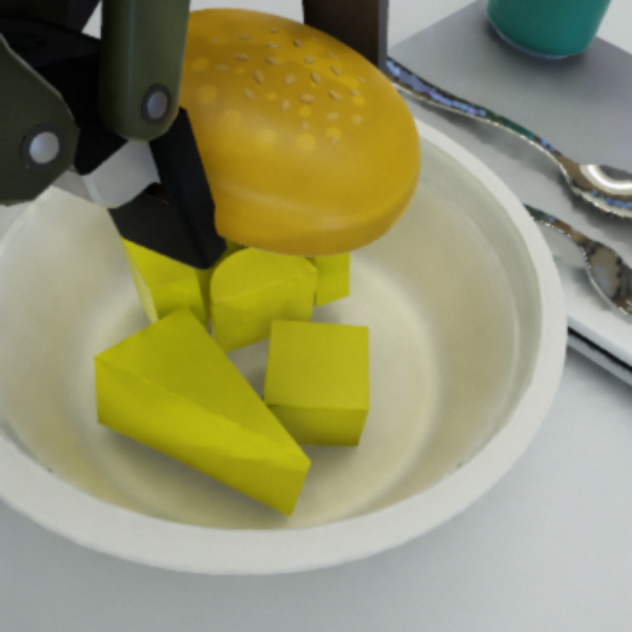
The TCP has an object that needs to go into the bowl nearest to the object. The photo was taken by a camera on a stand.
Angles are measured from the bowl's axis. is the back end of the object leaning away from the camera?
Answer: no
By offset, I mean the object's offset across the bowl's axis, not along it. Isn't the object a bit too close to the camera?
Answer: No
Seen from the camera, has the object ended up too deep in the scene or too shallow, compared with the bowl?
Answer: Too deep
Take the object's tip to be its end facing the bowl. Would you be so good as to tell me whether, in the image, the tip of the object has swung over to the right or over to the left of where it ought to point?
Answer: It has swung 11° over to the left.
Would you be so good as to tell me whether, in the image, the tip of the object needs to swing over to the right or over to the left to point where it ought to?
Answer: It needs to swing 11° over to the right.
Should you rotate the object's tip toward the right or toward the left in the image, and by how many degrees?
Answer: Toward the right, 11°
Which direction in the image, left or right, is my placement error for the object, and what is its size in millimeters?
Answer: Left, 2.6 mm
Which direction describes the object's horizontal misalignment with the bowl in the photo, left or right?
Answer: Left
